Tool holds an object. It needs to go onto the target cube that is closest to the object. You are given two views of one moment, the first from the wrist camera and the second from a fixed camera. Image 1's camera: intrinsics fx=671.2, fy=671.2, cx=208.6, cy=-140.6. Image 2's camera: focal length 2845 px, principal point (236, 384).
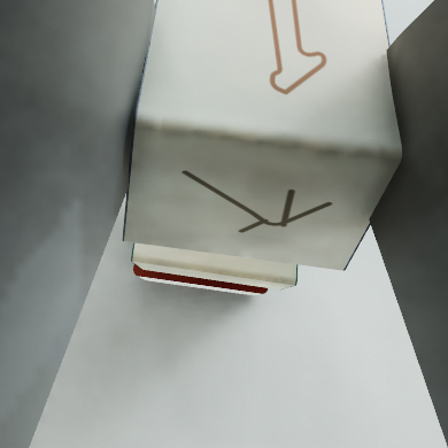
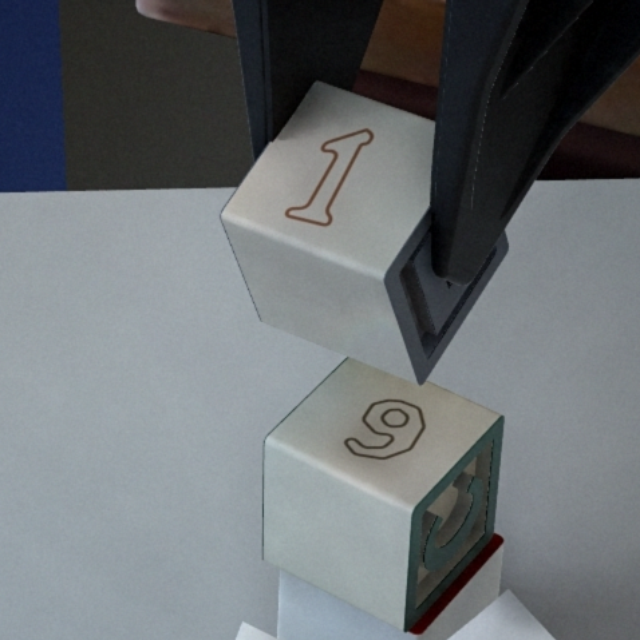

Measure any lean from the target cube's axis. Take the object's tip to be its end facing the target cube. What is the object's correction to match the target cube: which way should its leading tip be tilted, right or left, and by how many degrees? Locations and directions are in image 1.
Right, 4.7 degrees

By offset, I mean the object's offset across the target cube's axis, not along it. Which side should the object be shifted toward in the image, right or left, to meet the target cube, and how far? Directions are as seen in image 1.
Left, 1.5 mm

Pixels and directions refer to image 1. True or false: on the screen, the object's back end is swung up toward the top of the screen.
True

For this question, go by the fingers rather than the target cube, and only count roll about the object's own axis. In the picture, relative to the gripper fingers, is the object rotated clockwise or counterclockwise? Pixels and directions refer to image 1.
It's rotated counterclockwise.

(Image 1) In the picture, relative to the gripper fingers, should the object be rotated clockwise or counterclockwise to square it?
It should be rotated clockwise.
